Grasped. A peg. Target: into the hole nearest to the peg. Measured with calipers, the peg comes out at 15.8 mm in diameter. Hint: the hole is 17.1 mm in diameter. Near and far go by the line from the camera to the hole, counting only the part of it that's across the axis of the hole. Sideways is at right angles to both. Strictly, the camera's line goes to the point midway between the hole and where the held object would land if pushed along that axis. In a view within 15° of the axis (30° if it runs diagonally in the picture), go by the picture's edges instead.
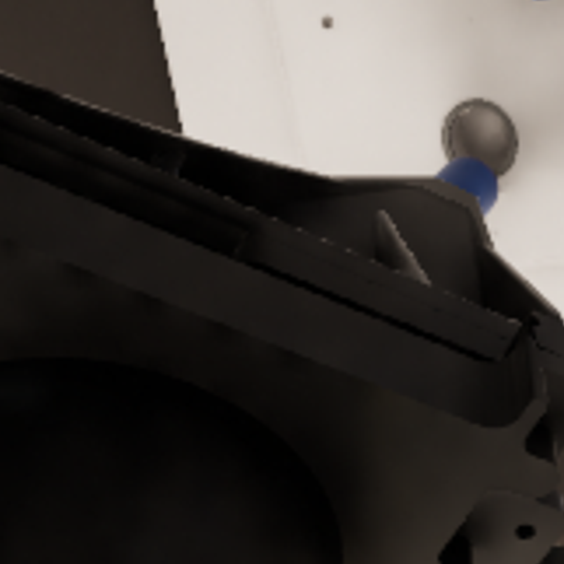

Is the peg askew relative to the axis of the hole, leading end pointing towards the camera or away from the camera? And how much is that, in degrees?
Hard to tell from this view: somewhere between 9° towards and 20° away. I'd look again from closer, or from another side.

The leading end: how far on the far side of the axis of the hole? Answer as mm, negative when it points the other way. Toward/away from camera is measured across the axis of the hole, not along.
5.6

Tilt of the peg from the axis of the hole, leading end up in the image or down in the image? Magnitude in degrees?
Unclear from this view: somewhere between 31° up and 1° up. I'd look again from closer, or from another side.

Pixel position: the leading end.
[468, 186]

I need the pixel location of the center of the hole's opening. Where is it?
[478, 140]

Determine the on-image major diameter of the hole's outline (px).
68 px

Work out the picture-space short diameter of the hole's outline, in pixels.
60 px

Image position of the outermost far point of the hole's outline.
[452, 154]

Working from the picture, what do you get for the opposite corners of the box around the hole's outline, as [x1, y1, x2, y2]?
[448, 107, 510, 173]

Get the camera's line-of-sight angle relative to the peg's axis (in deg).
26°

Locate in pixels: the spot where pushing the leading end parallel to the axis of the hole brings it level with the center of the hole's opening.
[478, 181]
